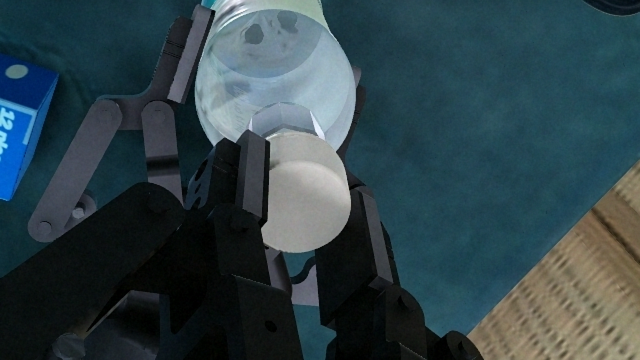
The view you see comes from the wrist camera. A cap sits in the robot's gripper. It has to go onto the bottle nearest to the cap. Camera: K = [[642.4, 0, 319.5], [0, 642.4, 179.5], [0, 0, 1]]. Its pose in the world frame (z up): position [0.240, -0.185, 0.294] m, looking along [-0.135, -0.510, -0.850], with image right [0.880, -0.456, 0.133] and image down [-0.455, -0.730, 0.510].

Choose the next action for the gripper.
Move the cap 3.2 mm toward the camera. Then guide it straight on.

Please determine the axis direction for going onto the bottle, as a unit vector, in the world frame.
[0.00, 0.00, -1.00]

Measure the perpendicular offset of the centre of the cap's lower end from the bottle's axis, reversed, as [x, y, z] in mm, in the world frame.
[0.6, 3.2, 0.0]

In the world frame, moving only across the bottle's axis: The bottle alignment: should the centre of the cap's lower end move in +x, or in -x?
+x

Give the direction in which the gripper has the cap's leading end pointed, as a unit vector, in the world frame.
[0.02, -0.02, -1.00]

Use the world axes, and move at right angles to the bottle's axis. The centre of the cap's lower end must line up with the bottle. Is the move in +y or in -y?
+y

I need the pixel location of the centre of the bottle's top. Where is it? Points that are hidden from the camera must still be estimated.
(287, 162)

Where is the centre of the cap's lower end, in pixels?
(292, 176)

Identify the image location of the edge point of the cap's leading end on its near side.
(283, 131)

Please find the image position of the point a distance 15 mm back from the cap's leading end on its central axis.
(296, 202)

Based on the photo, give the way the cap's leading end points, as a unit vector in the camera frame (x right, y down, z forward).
[-0.11, -0.50, 0.86]

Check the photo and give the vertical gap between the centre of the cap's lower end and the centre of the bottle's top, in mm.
3.0 mm

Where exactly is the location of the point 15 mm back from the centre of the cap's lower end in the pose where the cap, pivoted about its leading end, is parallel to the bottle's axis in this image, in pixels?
(297, 203)

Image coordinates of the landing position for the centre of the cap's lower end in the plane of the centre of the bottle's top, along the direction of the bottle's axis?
(291, 170)
